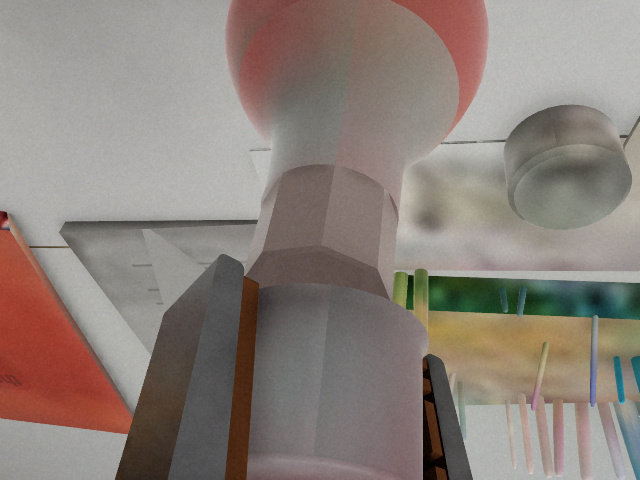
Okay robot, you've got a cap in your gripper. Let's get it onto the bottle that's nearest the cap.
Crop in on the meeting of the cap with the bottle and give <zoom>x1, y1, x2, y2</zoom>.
<zoom>110, 150, 440, 480</zoom>
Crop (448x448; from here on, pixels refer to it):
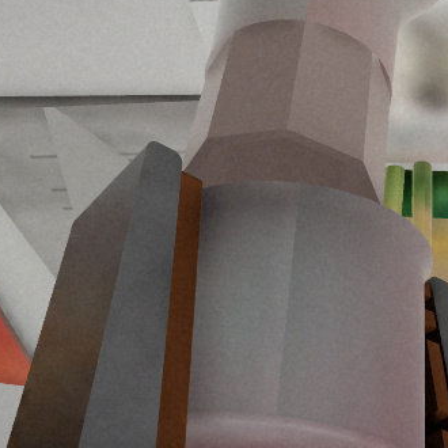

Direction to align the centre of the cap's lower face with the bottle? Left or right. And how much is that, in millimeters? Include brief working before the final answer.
Leading end at [289, 256], bottle at [279, 195]
Gap along the axis ≈ 8.2 mm
Pushed straight on, it lands at [298, 197]
Its miss has a component of 19.0 px right
Scale that way ≈ 8.44 px/mm
Offset = 19.0 / 8.44 = 2.3 mm
So: left, 2.3 mm

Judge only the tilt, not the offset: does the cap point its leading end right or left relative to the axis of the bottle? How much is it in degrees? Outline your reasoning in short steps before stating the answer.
Leading end at [289, 256]
10 mm back along its center line: [280, 343]
If it were straight, that would be at [276, 339]
The difference has a component of 4.0 px right
At about 9.64 px/mm, that's 4.0 / 9.64 = 0.4 mm
Its back end leans asin(0.4 / 10) = 2° that way, so its leading end points left
So: left, 2 degrees

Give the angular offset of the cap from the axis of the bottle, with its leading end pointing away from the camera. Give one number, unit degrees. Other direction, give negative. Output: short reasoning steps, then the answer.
If it were straight, the cap would be seen about 59° from end-on
It's seen about 64° from end-on
Its back end leans 64 - 59 = 5° away from the camera, so its leading end points toward the camera
So: -5

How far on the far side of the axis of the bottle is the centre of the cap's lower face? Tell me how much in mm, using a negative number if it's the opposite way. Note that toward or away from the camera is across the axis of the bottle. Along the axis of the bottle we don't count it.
-0.3
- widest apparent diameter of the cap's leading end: 286 px
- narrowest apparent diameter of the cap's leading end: 129 px
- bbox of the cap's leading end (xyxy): [149, 180, 433, 313]
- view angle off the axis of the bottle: 55 degrees
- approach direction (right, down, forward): [0.13, -0.75, 0.65]
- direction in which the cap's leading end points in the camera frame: [0.10, -0.80, 0.59]
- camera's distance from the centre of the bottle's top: 9.4 cm
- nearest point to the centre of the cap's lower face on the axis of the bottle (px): [269, 254]
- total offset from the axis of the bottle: 2.3 mm
